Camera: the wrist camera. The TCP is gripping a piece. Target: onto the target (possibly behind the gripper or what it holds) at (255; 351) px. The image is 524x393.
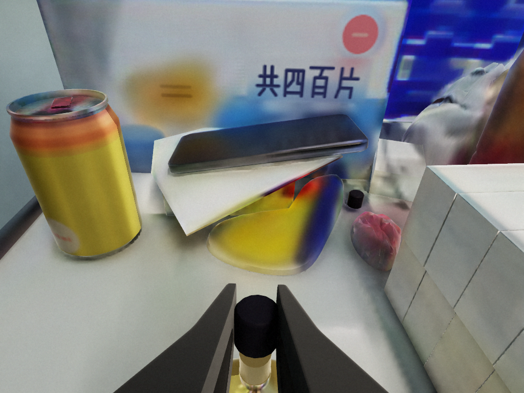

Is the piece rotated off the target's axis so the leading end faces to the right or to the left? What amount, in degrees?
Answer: Left, 1°

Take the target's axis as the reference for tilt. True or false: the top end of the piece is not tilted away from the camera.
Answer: False

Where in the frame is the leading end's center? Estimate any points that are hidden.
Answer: (256, 340)

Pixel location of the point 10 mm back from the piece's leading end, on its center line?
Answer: (256, 317)

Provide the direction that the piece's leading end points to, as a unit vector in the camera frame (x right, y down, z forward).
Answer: [-0.03, 0.91, 0.40]

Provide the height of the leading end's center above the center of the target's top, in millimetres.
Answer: 7 mm

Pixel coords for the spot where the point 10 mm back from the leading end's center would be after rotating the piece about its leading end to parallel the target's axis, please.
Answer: (256, 322)
